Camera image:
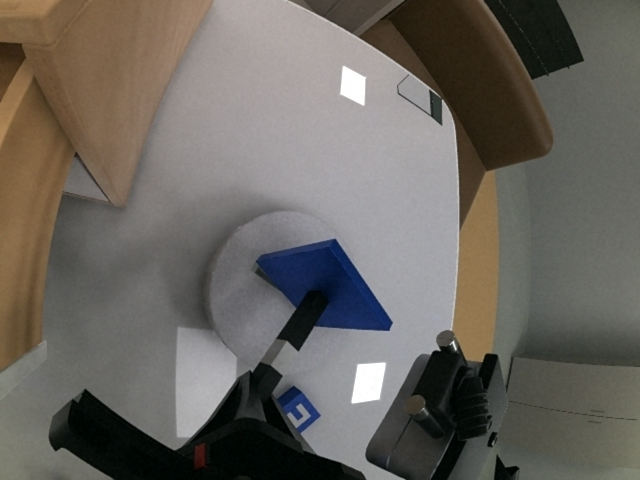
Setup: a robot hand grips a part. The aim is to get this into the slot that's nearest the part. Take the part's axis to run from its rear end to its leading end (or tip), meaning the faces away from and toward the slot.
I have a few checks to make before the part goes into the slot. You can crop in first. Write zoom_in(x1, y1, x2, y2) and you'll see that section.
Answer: zoom_in(160, 140, 380, 360)
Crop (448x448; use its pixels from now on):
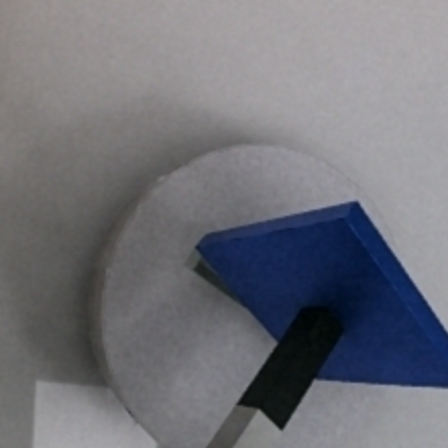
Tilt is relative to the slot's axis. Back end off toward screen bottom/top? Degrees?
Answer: Toward screen top, 7°
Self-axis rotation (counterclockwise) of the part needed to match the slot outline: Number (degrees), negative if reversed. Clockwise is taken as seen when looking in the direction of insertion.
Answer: +11
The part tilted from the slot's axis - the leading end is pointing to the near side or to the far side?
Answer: near side
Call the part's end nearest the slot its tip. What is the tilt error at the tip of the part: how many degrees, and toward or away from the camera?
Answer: 12° toward the camera
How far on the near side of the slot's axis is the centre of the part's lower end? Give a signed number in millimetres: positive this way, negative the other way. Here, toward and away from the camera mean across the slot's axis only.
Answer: +9
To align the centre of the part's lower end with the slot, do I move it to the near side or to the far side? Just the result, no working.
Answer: far side
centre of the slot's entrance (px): (273, 314)
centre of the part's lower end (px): (260, 311)
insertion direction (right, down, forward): [-0.52, 0.09, 0.85]
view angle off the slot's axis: 26°
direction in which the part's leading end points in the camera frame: [-0.69, 0.16, 0.70]
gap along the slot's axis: 7 mm
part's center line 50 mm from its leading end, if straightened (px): (327, 323)
